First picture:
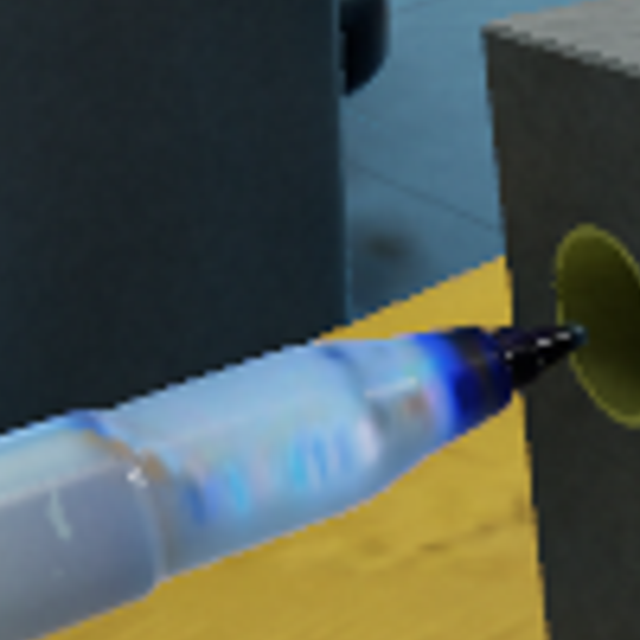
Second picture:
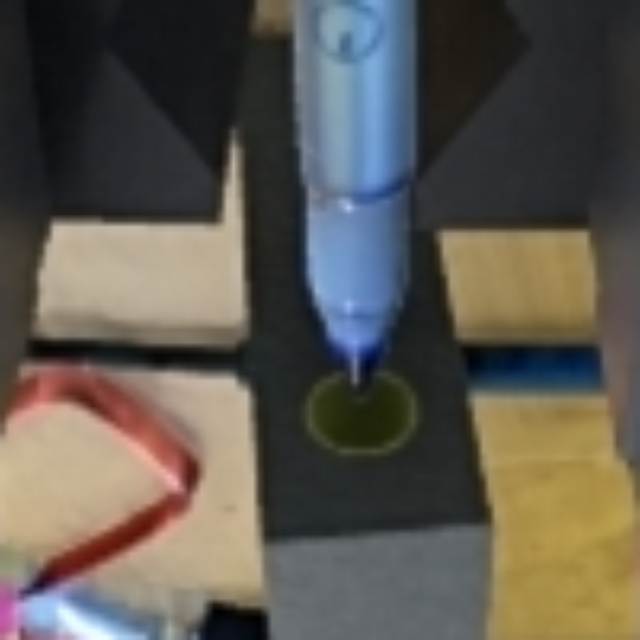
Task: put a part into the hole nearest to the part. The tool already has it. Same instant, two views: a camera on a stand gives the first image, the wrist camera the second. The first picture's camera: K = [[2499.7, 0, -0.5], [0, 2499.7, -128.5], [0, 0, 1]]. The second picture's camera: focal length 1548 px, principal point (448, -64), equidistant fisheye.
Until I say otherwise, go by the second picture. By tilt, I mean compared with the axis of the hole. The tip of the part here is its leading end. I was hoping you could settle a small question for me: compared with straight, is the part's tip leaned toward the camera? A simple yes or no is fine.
Yes
